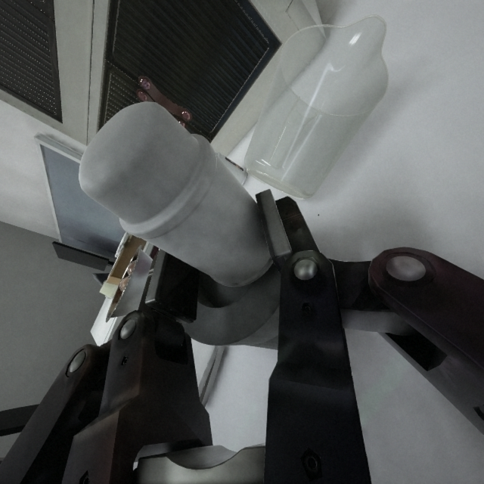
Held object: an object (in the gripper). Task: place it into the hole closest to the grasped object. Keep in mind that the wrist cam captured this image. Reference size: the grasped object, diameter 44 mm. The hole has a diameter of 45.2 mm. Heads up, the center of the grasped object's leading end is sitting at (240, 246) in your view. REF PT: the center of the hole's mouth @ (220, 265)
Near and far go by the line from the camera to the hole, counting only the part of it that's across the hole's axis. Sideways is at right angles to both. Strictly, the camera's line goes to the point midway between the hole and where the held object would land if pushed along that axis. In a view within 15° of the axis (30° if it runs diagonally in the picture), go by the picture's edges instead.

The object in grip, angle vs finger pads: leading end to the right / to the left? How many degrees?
right, 5°

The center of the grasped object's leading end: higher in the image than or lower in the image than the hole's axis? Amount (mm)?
higher, 14.5 mm

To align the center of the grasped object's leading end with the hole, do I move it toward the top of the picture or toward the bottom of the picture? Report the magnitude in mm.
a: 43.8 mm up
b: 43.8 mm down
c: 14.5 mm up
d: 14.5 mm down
d

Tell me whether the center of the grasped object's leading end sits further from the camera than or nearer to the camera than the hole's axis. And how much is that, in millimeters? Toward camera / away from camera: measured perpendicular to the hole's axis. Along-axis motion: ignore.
nearer, 5.2 mm

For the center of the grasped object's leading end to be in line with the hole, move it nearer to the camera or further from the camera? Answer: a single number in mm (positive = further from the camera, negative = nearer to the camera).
5.2

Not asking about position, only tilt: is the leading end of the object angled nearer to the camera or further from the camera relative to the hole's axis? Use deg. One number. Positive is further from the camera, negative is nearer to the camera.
1

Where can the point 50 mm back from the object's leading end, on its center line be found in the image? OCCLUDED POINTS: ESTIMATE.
(168, 187)

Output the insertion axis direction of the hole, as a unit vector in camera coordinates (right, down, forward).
[0.46, 0.41, 0.78]

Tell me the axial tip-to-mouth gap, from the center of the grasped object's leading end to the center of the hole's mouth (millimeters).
2.0 mm

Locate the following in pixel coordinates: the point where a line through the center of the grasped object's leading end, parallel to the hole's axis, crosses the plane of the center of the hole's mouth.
(241, 247)

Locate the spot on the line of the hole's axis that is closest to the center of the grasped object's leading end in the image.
(218, 264)
